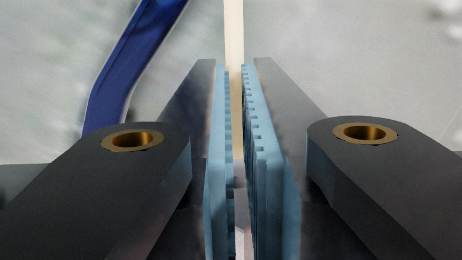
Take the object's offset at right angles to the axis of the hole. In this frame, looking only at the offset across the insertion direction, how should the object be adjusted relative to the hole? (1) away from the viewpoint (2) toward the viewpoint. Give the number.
2
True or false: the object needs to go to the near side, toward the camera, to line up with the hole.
True
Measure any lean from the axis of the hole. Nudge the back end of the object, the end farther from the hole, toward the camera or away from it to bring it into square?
Toward the camera
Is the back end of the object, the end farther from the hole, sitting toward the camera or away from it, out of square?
Away from it
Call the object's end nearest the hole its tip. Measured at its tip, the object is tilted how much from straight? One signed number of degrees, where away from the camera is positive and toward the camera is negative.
-4°
